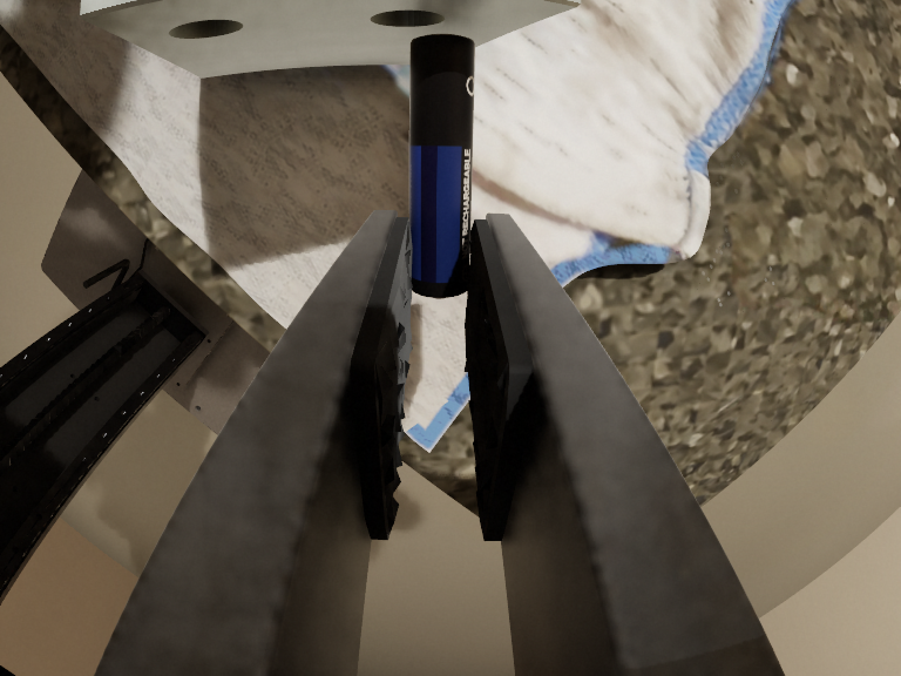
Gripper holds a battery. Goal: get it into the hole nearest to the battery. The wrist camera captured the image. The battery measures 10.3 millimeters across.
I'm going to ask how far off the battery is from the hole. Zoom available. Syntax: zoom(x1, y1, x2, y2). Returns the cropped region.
zoom(310, 0, 640, 330)
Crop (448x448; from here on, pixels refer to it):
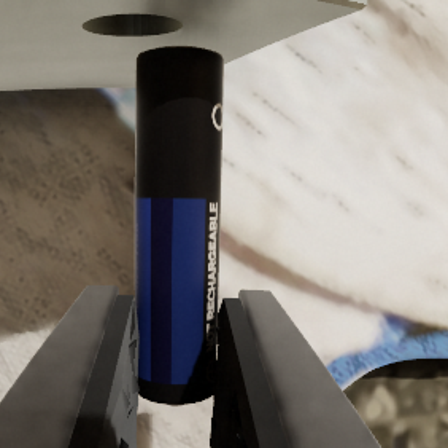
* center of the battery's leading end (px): [180, 52]
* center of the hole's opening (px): [132, 25]
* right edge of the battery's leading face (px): [224, 53]
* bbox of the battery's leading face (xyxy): [136, 42, 224, 60]
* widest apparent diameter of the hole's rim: 101 px
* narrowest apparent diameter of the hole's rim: 23 px
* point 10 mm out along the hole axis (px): [131, 107]
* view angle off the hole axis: 76°
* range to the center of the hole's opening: 7.7 cm
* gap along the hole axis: 0.0027 m
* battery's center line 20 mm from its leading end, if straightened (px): [178, 213]
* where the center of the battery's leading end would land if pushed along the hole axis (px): [180, 30]

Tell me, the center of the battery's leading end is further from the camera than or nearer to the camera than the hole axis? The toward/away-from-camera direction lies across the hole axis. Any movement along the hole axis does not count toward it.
further

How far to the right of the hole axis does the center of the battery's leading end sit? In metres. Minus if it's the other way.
0.0056

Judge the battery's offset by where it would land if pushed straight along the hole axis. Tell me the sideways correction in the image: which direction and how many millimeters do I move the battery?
Left, 5.6 mm

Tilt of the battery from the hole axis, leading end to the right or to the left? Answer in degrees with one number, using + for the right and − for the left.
0

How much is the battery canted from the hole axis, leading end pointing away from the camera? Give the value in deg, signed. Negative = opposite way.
1
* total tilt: 1°
